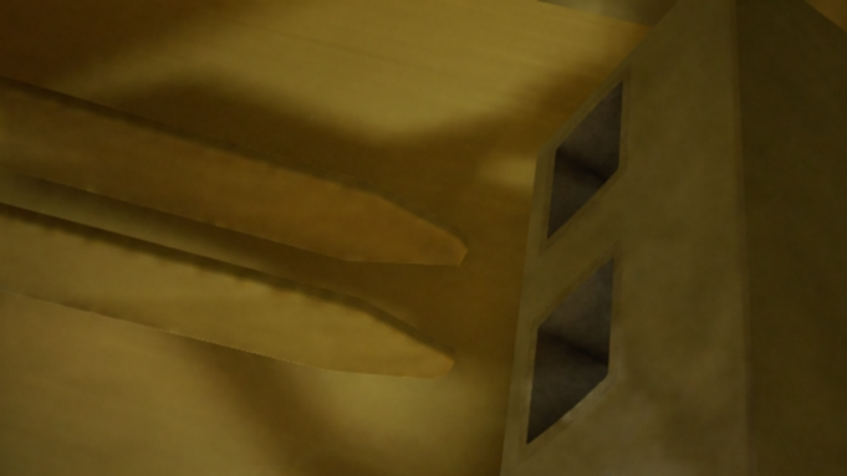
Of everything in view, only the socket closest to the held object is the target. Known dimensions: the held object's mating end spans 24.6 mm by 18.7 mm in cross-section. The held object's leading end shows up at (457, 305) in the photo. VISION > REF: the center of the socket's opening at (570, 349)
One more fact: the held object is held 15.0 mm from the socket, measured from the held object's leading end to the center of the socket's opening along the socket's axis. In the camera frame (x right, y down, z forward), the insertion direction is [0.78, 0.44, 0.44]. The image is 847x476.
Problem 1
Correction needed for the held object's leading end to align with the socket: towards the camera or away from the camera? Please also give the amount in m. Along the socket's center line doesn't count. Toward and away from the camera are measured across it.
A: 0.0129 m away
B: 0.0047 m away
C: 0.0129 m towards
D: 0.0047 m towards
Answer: C
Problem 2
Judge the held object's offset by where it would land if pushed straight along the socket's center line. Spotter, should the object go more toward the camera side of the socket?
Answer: Yes
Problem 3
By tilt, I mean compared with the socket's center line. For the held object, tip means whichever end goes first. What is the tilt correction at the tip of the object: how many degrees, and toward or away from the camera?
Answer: 6.7° away from the camera
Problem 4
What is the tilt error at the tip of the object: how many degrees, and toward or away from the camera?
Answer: 6.7° toward the camera
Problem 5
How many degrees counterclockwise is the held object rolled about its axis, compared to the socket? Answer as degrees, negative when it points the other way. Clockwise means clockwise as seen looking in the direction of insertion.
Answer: -9.2
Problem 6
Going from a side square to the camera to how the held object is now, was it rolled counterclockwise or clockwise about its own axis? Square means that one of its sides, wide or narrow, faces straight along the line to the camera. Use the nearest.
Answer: counterclockwise
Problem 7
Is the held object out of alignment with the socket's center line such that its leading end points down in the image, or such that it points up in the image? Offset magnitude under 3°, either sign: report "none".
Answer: up
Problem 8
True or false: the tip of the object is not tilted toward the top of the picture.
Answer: False
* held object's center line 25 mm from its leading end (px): (299, 263)
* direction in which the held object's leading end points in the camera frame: [0.91, 0.24, 0.33]
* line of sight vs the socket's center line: 66.7°
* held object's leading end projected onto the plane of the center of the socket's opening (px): (535, 348)
